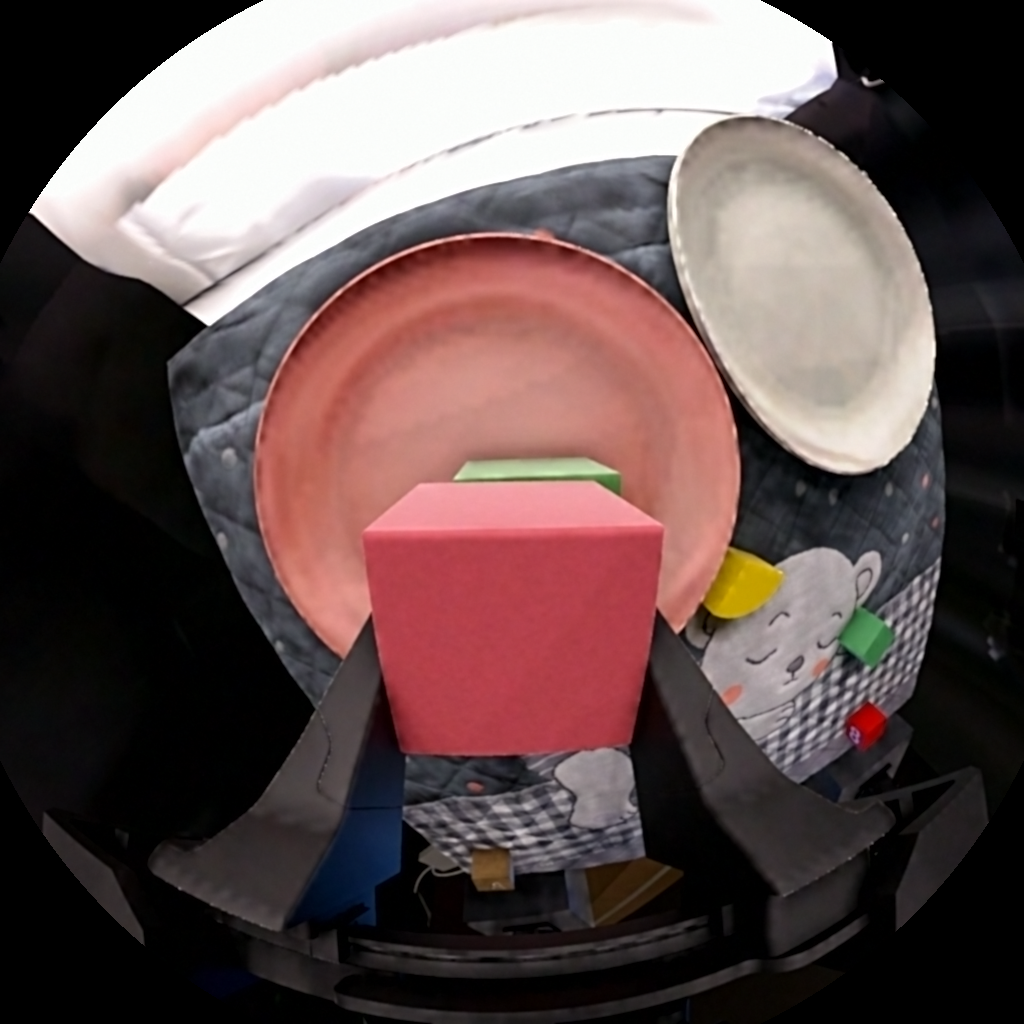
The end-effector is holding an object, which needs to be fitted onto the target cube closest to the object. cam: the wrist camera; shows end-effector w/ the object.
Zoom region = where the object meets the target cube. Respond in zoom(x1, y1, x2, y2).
zoom(300, 400, 680, 780)
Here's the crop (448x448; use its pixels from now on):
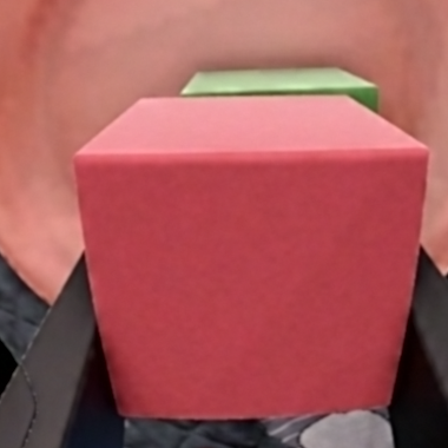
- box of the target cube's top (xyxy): [177, 85, 381, 274]
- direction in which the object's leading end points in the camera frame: [-0.04, -0.23, 0.97]
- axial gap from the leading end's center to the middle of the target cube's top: 3.2 mm
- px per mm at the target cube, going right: 3.9
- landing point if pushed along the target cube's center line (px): (245, 191)
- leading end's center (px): (245, 195)

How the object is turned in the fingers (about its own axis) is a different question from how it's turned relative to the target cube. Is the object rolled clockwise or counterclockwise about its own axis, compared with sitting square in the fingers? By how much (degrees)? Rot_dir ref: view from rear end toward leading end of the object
clockwise, 1°

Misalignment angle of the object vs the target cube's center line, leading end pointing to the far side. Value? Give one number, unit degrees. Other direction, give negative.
0

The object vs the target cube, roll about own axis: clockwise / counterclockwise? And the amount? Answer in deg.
clockwise, 1°
